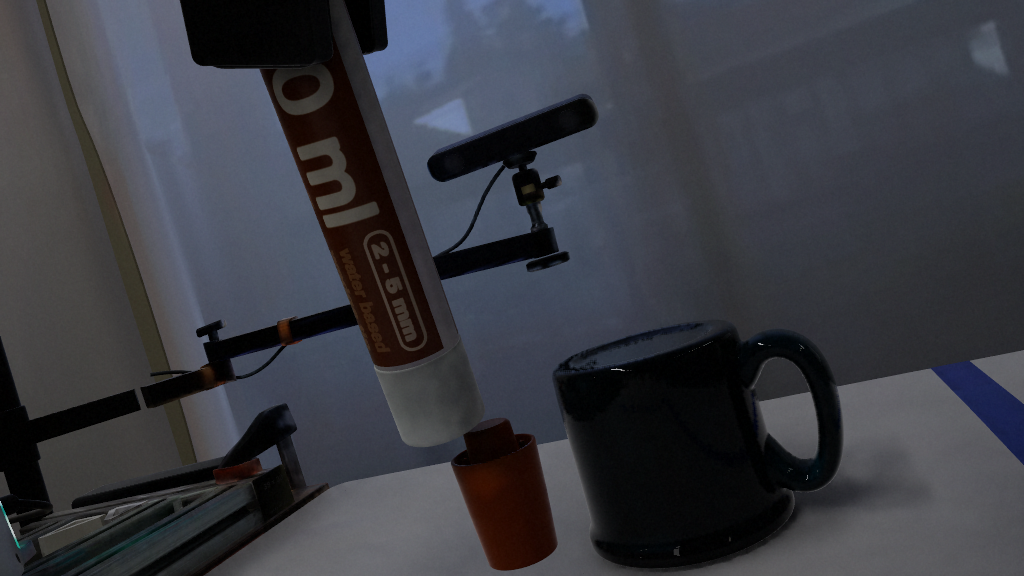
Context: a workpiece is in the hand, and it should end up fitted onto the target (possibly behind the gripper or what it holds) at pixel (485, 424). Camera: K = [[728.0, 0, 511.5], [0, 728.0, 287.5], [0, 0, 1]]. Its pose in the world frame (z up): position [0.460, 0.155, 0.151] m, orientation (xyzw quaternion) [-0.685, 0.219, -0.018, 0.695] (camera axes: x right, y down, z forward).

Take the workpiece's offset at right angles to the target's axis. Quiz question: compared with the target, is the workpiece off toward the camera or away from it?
Toward it
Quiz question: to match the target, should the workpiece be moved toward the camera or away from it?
Away from it
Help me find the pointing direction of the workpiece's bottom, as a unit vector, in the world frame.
[0.10, 0.24, -0.97]
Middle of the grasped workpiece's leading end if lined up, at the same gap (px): x=480, y=407
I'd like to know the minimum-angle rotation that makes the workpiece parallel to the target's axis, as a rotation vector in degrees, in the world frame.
[-14, 6, 0]
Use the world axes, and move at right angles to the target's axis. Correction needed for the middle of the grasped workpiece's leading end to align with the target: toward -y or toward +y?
+y
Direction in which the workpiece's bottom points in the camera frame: [0.29, 0.91, 0.29]
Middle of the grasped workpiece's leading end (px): x=443, y=423
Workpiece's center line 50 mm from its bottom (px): x=356, y=183
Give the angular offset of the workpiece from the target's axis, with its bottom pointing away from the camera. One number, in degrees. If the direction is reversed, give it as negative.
+15
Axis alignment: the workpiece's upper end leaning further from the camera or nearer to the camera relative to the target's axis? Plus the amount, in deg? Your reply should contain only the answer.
Nearer, 15°
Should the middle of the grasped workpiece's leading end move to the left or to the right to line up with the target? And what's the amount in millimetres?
Right, 7.9 mm
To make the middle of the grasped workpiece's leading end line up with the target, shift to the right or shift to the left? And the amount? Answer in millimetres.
Right, 7.9 mm
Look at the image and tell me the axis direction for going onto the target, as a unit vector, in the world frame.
[0.00, 0.00, -1.00]
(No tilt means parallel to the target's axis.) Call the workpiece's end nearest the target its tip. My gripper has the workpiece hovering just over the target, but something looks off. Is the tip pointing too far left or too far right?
Too far right.
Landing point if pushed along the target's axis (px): x=449, y=440
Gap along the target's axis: 3.7 mm
